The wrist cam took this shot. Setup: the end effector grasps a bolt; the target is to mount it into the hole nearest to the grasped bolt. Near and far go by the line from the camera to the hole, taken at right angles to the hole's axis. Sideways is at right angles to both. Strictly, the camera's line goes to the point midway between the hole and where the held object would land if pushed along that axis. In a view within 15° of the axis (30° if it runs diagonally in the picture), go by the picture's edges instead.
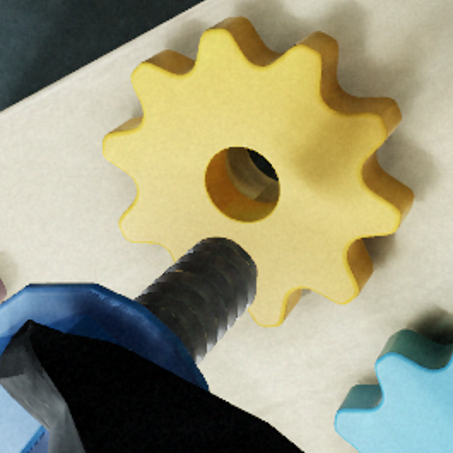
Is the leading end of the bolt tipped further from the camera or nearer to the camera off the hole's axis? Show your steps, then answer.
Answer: If it were straight, the bolt would be seen about 34° from end-on
It's seen about 31° from end-on
Its back end leans 34 - 31 = 3° nearer to the camera, so its leading end points further from the camera
So: further
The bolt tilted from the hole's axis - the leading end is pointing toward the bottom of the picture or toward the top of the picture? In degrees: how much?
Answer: down, 1 degree
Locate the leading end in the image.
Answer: (224, 266)
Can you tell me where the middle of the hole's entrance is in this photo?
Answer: (241, 184)
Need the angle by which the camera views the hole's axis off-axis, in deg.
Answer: 30 degrees
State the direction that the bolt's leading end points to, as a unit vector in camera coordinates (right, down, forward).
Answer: [0.43, -0.29, 0.86]
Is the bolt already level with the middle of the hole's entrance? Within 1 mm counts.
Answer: no
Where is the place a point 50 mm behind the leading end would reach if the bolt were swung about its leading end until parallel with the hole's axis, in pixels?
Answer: (64, 436)
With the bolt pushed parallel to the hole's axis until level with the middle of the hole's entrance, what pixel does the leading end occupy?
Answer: (265, 224)
